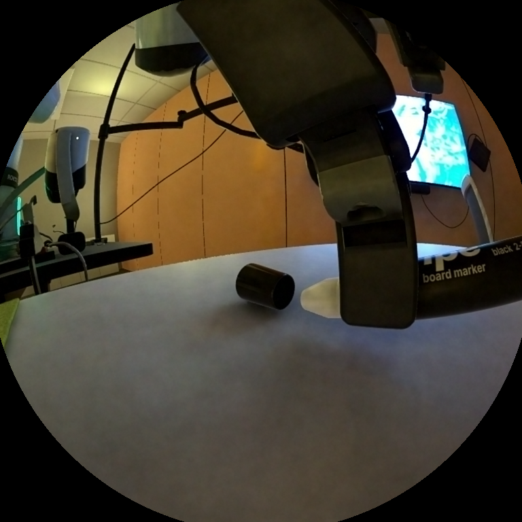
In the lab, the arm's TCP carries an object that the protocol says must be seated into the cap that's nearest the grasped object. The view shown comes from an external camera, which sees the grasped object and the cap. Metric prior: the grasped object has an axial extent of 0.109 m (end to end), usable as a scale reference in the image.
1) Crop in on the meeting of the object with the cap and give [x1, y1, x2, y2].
[230, 230, 360, 360]
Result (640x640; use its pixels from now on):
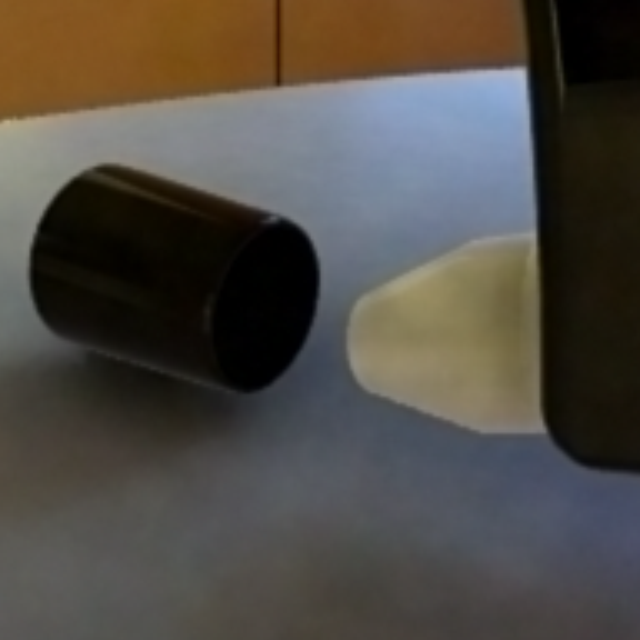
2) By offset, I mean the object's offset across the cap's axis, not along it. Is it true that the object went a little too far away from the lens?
No
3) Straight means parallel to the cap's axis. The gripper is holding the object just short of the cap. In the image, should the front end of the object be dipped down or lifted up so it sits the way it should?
up
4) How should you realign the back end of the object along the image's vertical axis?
Tilt it down
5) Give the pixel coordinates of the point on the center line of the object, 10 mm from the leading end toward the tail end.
[487, 335]
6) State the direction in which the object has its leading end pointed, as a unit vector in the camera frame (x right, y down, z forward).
[-0.70, 0.16, 0.69]
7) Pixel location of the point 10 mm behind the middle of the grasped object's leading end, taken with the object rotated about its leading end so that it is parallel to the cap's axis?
[485, 374]
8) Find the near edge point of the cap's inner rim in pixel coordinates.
[219, 292]
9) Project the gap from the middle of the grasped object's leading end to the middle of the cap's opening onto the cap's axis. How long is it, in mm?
12 mm
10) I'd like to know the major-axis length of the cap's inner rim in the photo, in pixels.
163 px
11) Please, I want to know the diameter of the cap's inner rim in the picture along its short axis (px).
93 px
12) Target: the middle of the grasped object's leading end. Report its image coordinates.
[374, 341]
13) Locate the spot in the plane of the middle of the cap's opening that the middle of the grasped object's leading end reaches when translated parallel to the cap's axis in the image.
[255, 305]
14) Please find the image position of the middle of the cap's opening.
[267, 307]
